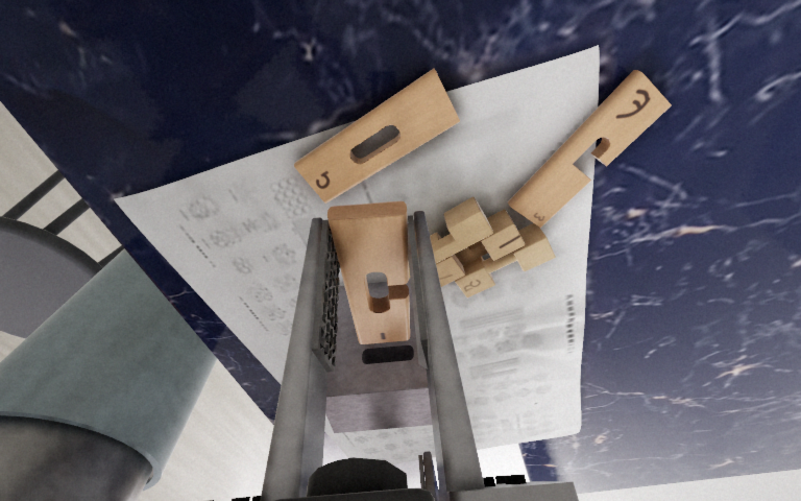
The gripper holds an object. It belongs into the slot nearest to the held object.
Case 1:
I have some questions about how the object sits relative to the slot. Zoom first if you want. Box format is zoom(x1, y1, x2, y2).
zoom(280, 180, 520, 420)
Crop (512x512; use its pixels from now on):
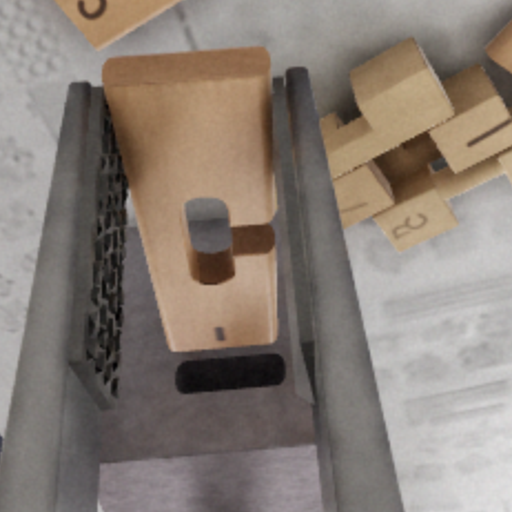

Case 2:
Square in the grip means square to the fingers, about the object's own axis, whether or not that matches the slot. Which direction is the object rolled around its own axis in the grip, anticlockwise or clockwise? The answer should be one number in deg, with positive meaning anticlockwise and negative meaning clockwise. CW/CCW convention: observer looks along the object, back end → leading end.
0.8

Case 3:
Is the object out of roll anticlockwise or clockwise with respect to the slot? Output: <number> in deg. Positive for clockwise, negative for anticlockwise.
-1.6

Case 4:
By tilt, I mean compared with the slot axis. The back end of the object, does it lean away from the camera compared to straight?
No

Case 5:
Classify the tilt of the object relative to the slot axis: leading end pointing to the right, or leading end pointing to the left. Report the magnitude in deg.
Left, 1.4°

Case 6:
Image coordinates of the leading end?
[222, 333]

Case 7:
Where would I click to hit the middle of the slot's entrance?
[230, 373]

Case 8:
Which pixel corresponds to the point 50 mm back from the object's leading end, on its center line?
[206, 213]

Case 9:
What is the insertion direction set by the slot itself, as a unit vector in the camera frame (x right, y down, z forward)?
[0.09, 0.80, 0.59]

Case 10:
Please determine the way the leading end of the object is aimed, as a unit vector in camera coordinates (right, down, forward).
[0.03, 0.70, 0.72]

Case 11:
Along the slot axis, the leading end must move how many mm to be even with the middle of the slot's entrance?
17.2 mm

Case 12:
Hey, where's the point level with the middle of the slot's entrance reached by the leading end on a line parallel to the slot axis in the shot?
[229, 373]

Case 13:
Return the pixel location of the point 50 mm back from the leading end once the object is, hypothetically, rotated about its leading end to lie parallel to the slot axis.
[195, 186]
